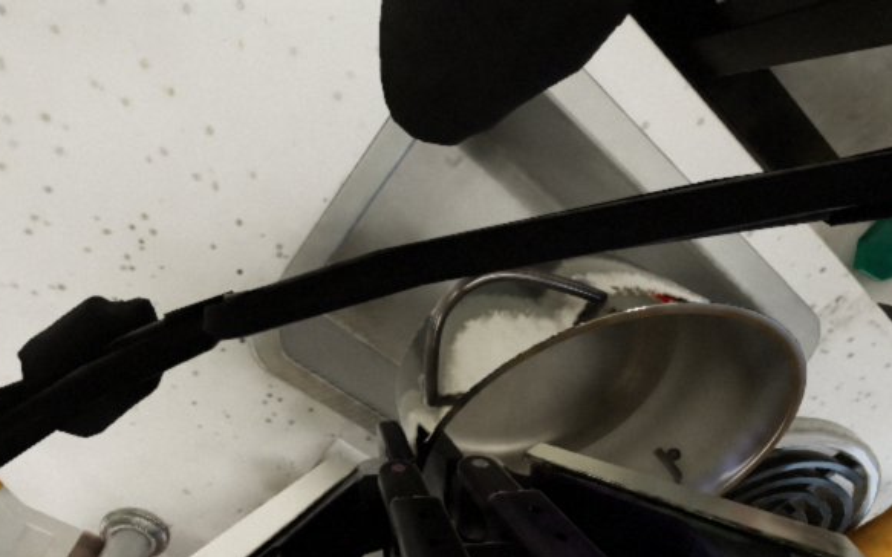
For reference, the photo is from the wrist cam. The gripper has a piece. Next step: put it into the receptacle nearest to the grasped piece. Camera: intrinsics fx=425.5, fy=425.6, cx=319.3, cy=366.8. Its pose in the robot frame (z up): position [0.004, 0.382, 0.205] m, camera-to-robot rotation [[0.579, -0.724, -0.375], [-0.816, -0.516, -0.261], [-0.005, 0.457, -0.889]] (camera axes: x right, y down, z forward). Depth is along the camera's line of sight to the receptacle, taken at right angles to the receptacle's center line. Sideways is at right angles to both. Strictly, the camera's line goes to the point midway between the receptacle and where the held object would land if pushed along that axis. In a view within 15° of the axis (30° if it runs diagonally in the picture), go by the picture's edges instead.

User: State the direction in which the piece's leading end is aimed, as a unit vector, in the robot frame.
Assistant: [0.09, 0.15, -0.98]

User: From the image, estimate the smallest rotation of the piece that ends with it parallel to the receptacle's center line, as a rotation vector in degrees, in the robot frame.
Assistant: [-9, 5, 0]

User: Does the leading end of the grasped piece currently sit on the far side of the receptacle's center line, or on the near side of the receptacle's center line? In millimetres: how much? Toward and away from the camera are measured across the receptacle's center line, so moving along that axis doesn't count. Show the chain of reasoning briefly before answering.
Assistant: Leading end at [517, 364], receptacle at [532, 346]
Gap along the axis ≈ 24.0 mm
Pushed straight in, it lands at [498, 343]
Its miss has a component of 24.1 px to the near side
Scale that way ≈ 1.66 px/mm
Offset = 24.1 / 1.66 = 14.5 mm
=> near side, 14.5 mm

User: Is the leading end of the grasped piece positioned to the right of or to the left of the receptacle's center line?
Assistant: left

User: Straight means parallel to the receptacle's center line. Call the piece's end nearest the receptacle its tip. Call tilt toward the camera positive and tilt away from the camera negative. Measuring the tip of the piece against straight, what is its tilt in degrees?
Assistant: +9°

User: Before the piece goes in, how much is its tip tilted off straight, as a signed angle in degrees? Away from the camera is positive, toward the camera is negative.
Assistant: -9°

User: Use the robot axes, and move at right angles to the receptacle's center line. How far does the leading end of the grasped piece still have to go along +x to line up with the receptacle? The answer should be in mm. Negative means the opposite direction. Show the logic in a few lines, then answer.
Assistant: Move right ≈ 10.9 mm, along [0.99, -0.12, 0.00]
Move to the far side ≈ 14.6 mm, along [-0.12, -0.99, 0.00]
x: 10.9 × 0.99 + 14.6 × -0.12 = 9.0 mm
=> 9.0

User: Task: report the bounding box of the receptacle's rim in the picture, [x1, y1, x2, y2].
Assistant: [267, 34, 798, 526]

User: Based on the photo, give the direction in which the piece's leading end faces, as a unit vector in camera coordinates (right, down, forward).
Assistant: [-0.06, -0.59, 0.80]

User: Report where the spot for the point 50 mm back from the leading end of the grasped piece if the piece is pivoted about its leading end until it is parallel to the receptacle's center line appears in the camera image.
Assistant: [573, 425]
